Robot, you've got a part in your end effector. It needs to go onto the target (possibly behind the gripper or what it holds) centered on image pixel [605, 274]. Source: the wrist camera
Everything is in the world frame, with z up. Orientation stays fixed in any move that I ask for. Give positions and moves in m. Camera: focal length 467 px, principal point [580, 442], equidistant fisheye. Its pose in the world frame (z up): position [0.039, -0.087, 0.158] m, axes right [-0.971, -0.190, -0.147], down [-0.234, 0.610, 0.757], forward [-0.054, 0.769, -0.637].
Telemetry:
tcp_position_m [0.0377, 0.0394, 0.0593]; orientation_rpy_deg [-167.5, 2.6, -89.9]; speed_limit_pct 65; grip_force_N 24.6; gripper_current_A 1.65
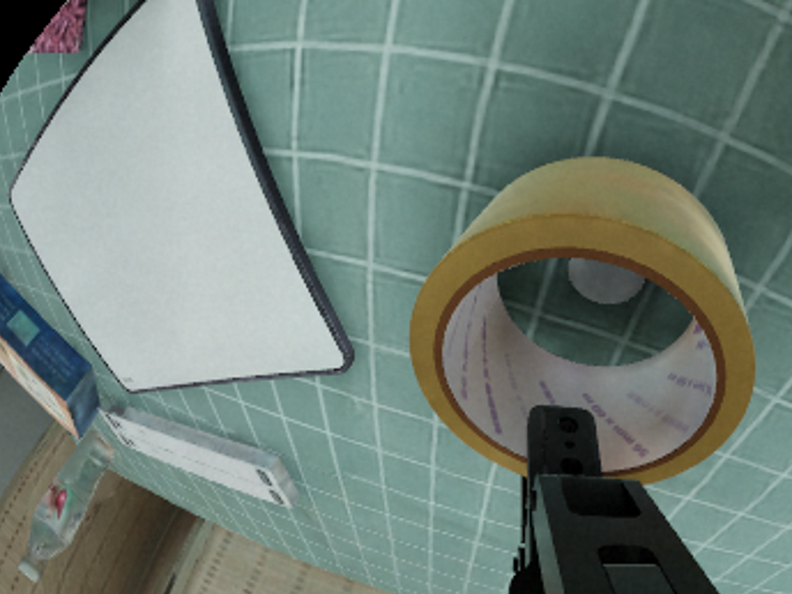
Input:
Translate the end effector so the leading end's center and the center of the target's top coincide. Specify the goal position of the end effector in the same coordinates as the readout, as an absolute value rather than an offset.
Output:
[0.0357, 0.0387, 0.0512]
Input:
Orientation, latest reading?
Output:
[-167.5, 2.6, -89.9]
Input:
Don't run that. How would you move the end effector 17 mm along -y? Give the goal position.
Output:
[0.0377, 0.0224, 0.0593]
